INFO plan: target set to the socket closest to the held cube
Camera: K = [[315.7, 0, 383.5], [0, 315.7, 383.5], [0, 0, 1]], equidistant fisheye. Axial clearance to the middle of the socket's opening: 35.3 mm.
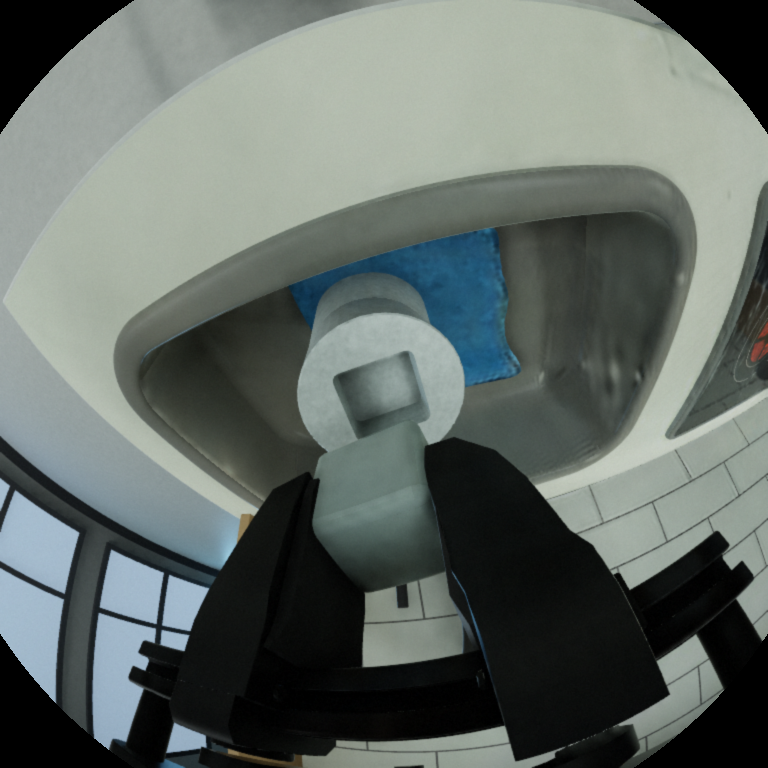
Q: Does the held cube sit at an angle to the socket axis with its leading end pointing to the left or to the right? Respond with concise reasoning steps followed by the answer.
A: Leading end at [386, 473]
20 mm back along its center line: [388, 538]
If it were straight, that would be at [401, 537]
The difference has a component of 11.9 px to the left
At about 5.28 px/mm, that's 11.9 / 5.28 = 2.3 mm
Its rear end leans asin(2.3 / 20) = 7° that way, so its leading end points to the right
So: right
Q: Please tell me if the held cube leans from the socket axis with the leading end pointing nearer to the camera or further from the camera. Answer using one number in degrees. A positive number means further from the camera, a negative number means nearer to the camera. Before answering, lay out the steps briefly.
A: If it were straight, the held cube would be seen about 40° from end-on
It's seen about 39° from end-on
Its rear end leans 40 - 39 = 1° nearer to the camera, so its leading end points further from the camera
So: 1
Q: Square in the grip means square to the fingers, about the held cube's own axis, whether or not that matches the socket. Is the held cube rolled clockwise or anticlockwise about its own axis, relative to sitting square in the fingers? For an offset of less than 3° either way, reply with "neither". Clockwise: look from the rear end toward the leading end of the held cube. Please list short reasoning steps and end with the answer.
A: Across its leading end, its midline runs from [342, 489] to [434, 453]
Square in the fingers, that would run from [339, 485] to [436, 458]
So it's rolled about 8° anticlockwise
So: anticlockwise
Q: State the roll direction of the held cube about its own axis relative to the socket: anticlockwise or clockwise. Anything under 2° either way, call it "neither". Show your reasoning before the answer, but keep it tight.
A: Across its leading end, its midline runs from [342, 489] to [434, 453]
Matched to the socket, that would run from [339, 484] to [436, 459]
So it's rolled about 9° anticlockwise
So: anticlockwise
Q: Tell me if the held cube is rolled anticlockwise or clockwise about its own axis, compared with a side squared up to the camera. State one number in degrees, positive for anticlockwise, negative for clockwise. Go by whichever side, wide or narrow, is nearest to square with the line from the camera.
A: 25
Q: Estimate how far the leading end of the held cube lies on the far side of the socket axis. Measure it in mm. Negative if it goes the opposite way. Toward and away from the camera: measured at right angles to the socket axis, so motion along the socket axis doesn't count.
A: 1.3
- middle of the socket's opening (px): [383, 398]
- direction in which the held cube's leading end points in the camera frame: [-0.01, -0.39, 0.92]
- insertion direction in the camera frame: [-0.13, -0.40, 0.91]
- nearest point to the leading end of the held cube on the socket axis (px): [402, 464]
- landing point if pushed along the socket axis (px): [372, 405]
